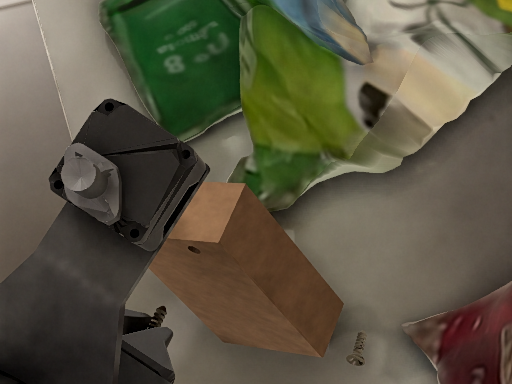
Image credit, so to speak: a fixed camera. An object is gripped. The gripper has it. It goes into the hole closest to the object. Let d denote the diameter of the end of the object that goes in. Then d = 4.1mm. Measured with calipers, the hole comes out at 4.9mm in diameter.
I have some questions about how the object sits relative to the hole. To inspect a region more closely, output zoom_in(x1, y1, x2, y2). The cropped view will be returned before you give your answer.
zoom_in(120, 220, 240, 340)
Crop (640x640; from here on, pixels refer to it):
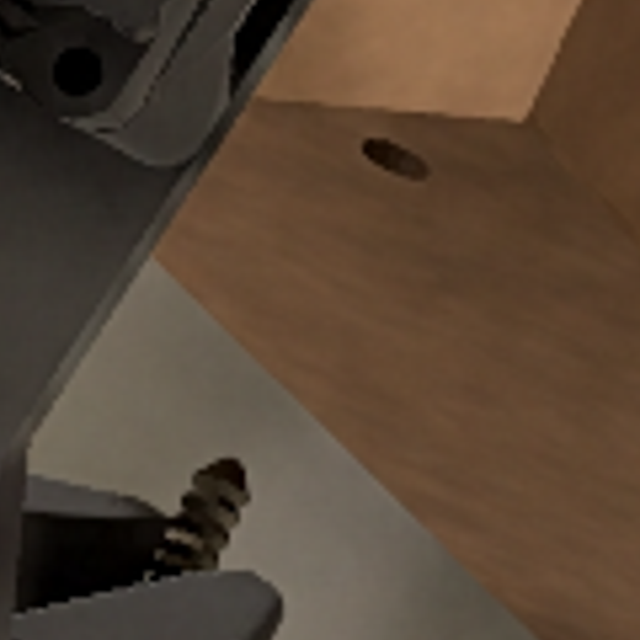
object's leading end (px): (233, 461)
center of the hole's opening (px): (395, 159)
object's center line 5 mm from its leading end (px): (201, 529)
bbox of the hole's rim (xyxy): [360, 138, 430, 179]
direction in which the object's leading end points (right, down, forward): [0.38, -0.84, 0.39]
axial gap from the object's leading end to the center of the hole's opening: 22.4 mm
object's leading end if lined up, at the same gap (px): (258, 451)
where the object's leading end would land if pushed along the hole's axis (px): (369, 171)

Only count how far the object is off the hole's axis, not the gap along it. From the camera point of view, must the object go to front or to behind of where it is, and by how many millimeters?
To front, 3.8 mm

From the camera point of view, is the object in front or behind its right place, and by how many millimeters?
Behind, 3.8 mm

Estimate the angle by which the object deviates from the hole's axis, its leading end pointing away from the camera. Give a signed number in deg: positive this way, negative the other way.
-3
